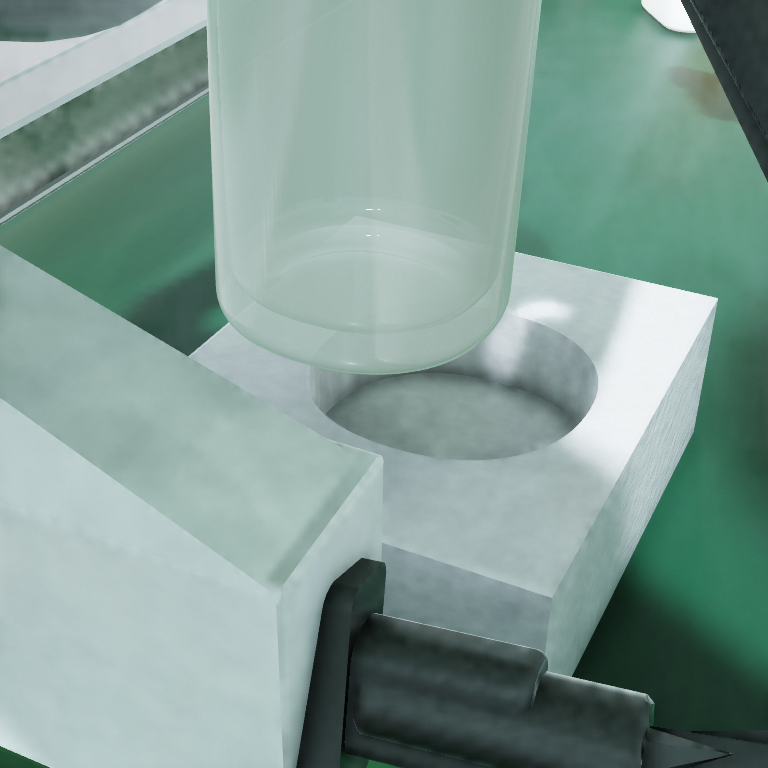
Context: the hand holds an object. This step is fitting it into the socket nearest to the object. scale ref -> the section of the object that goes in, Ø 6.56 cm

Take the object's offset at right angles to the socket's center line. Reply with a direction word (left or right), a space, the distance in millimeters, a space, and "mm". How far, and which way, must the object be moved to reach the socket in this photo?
right 21.2 mm
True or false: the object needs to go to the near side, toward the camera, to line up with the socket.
True
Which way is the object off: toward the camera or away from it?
Away from the camera, 6.4 mm.
